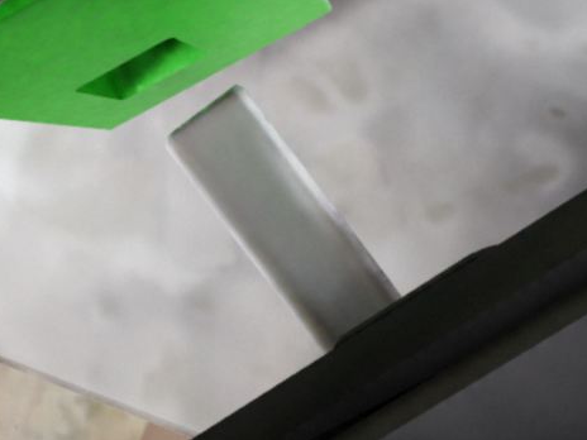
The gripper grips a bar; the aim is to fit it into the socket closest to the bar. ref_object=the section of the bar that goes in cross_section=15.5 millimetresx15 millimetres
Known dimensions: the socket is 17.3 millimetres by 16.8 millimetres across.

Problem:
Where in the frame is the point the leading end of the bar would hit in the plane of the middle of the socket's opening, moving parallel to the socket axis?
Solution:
[181, 64]
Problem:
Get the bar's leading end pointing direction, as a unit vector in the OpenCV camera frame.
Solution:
[-0.60, -0.80, -0.07]
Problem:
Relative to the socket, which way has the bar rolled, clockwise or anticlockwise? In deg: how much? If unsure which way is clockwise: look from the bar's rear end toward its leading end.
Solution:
10.7° clockwise
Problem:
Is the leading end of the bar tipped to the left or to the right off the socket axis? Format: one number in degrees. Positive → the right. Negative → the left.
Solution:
-12.5
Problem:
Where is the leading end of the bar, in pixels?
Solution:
[202, 109]
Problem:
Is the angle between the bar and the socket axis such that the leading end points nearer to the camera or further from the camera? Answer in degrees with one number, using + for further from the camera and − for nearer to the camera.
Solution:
-13.5
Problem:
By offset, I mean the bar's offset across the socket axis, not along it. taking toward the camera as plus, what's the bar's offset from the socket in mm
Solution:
-4.6 mm
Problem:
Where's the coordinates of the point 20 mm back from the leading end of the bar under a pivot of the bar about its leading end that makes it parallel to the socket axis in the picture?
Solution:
[256, 224]
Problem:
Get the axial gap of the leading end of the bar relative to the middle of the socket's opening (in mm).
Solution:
8.3
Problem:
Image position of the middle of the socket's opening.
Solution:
[145, 71]
